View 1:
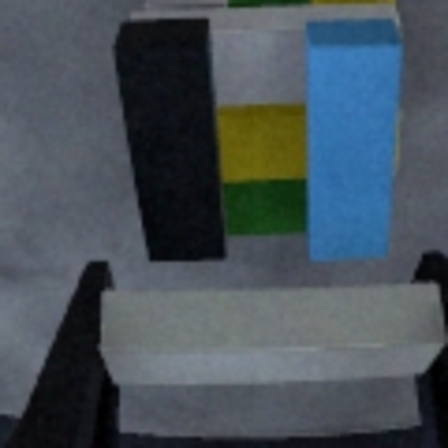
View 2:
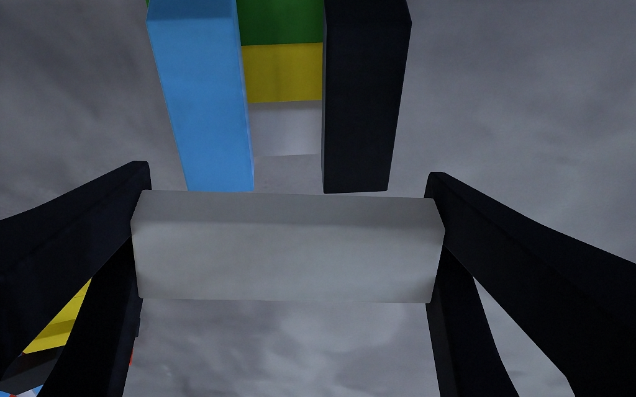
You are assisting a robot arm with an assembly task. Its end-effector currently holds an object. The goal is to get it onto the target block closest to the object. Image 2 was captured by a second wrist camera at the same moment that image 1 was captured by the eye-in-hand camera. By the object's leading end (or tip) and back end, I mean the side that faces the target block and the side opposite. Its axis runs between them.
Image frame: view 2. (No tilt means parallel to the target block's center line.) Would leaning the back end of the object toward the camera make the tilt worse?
Yes

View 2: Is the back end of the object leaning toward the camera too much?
Yes

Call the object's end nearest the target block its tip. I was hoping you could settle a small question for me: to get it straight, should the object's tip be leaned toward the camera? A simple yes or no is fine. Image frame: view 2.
Yes

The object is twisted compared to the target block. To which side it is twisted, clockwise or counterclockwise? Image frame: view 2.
Clockwise
